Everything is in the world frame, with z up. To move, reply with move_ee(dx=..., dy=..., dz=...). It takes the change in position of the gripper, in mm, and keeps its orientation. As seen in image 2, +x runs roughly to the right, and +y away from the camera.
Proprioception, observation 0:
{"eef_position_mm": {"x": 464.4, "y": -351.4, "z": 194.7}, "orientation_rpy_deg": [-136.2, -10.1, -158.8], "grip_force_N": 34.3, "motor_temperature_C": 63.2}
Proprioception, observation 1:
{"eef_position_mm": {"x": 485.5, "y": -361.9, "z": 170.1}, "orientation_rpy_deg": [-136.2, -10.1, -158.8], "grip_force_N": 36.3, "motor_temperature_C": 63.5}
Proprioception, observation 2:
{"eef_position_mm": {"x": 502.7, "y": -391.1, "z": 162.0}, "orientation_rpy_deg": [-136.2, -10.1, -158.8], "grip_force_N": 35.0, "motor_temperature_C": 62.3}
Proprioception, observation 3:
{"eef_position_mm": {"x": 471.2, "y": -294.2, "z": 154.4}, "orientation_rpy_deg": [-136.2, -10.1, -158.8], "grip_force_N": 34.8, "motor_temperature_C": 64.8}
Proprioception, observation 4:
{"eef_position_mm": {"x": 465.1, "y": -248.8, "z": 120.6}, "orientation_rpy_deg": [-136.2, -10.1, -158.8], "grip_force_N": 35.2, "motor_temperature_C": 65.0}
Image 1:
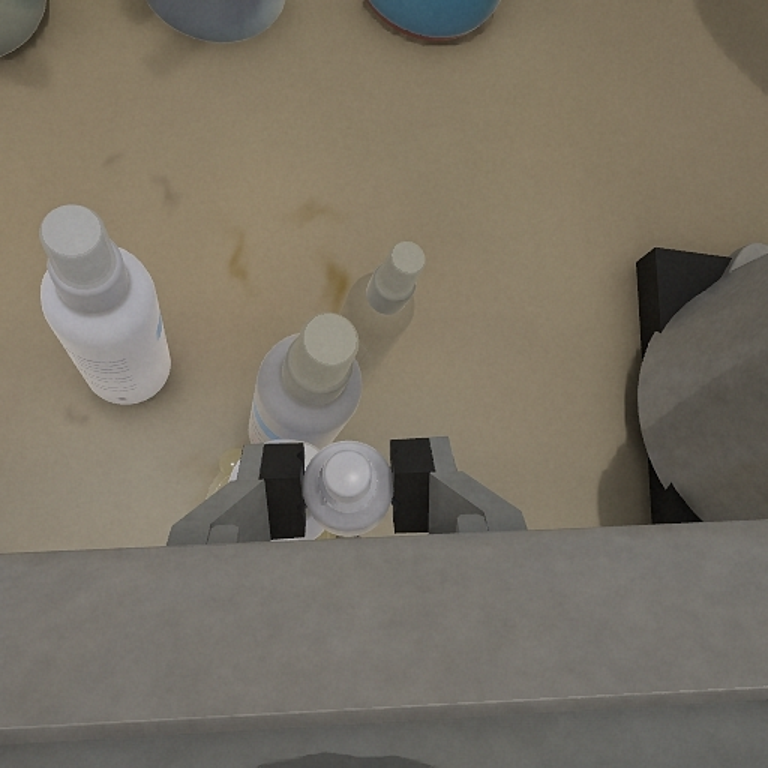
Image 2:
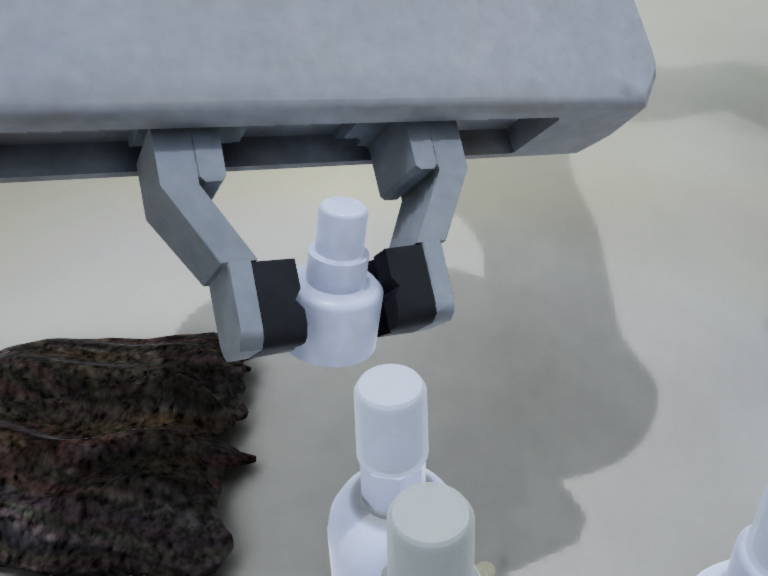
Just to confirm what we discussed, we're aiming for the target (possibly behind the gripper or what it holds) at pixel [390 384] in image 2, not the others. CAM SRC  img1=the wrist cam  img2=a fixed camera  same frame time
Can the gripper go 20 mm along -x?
move_ee(dx=-20.0, dy=0.0, dz=0.0)
